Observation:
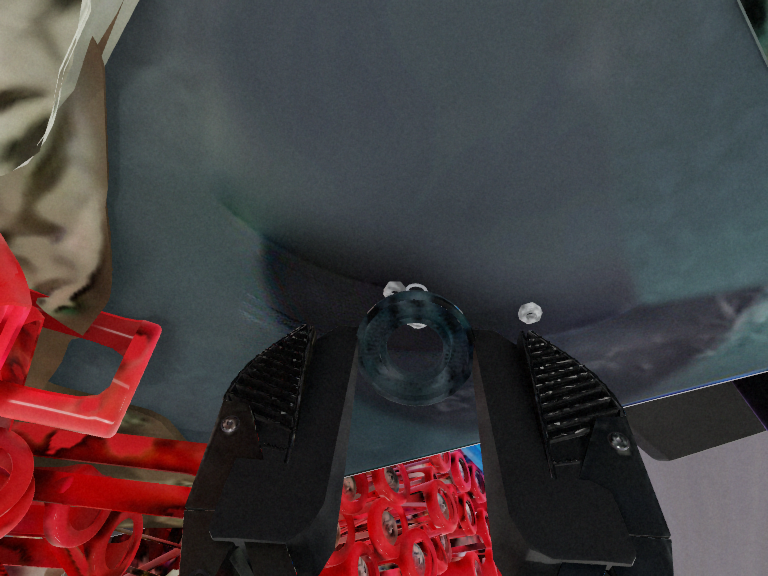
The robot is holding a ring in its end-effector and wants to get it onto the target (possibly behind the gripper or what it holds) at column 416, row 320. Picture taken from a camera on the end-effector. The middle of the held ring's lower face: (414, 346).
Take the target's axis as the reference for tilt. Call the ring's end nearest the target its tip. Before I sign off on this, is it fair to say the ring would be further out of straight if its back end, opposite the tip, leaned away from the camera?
No
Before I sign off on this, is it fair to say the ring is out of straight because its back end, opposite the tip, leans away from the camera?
No
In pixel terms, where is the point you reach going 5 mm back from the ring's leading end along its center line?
(414, 350)
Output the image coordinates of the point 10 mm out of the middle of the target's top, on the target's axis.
(416, 337)
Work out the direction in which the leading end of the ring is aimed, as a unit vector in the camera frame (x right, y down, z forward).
[0.09, -0.23, 0.97]
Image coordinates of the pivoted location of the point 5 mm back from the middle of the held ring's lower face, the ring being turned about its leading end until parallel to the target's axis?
(414, 355)
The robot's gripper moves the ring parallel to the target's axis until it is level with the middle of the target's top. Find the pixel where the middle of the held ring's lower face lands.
(415, 320)
